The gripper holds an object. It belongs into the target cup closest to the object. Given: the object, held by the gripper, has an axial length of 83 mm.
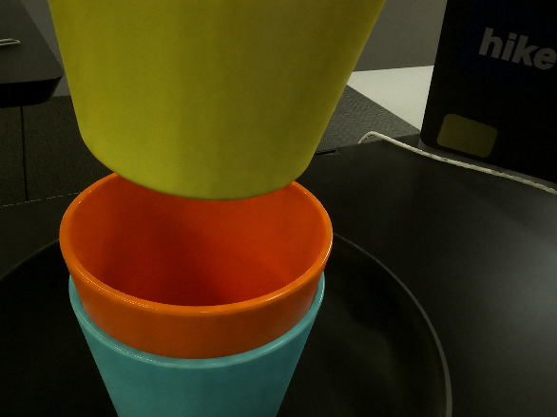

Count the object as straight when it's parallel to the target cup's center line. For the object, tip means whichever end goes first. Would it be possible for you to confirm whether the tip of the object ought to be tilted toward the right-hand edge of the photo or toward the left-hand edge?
It ought to be tilted toward the right-hand edge.
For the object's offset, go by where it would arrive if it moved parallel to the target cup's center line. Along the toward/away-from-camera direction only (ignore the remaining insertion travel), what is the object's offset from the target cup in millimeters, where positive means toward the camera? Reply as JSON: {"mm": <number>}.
{"mm": 10.0}
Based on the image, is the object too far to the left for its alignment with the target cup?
Yes
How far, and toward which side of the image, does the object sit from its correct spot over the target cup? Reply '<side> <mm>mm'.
left 0.7mm
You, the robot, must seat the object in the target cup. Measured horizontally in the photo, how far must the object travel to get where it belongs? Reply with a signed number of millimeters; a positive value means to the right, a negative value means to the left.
+0.7 mm
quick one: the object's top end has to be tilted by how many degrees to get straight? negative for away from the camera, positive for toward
-6°
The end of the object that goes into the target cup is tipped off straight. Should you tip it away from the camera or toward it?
toward
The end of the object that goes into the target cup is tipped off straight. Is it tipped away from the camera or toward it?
away
